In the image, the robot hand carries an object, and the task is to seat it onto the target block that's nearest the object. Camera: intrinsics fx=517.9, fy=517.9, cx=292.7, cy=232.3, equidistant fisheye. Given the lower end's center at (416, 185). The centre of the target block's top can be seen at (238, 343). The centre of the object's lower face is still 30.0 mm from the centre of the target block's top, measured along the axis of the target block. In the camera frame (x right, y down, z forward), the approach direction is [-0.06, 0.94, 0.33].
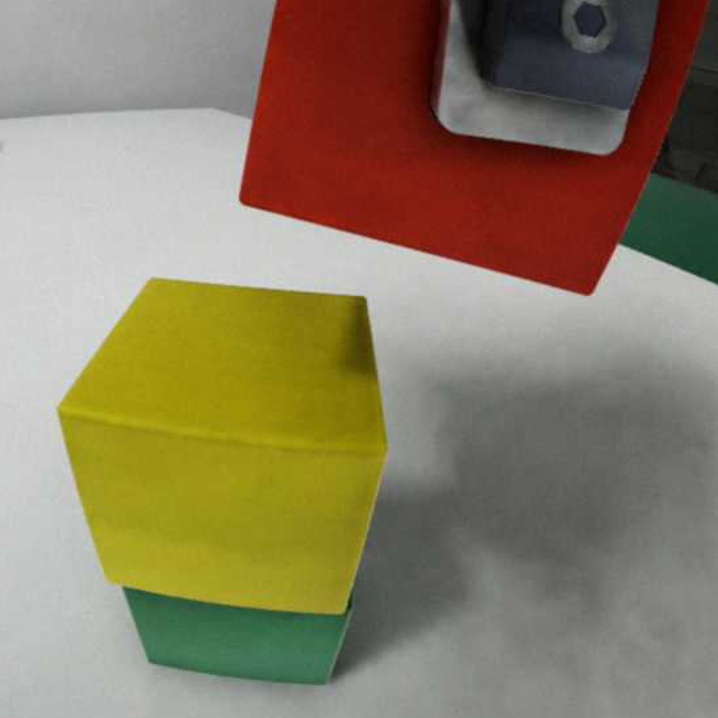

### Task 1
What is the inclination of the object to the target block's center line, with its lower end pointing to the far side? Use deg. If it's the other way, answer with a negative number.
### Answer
+8
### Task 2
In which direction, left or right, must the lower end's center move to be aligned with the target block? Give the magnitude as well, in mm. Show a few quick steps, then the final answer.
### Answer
Lower end at (416, 185), target block at (238, 343)
Gap along the axis ≈ 30.0 mm
Pushed straight on, it lands at (392, 341)
Its miss has a component of 153.4 px right
Scale that way ≈ 5.49 px/mm
Offset = 153.4 / 5.49 = 27.9 mm
=> left, 27.9 mm
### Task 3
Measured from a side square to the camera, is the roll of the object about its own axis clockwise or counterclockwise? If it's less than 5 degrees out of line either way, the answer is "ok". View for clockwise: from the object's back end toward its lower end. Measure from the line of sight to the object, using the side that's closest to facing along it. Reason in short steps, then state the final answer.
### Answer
Across its lower end, its midline runs from (273, 148) to (546, 223)
Square to the camera, that would run from (280, 142) to (550, 233)
So it's rolled about 10° counterclockwise
=> counterclockwise
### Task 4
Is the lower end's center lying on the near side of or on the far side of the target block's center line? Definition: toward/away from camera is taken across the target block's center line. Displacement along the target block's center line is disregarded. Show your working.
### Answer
Lower end at (416, 185), target block at (238, 343)
Gap along the axis ≈ 30.0 mm
Pushed straight on, it lands at (392, 341)
Its miss has a component of 17.4 px to the far side
Scale that way ≈ 2.85 px/mm
Offset = 17.4 / 2.85 = 6.1 mm
=> far side
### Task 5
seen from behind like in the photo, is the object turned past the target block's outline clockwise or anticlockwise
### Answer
clockwise
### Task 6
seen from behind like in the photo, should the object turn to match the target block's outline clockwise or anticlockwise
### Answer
anticlockwise
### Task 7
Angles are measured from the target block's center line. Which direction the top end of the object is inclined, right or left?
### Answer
It is inclined to the right.
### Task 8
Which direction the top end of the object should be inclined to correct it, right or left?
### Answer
It should be inclined to the left.
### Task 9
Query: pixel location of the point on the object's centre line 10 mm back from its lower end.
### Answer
(433, 130)
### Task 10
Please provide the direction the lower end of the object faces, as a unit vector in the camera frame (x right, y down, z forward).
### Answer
[-0.20, 0.86, 0.46]
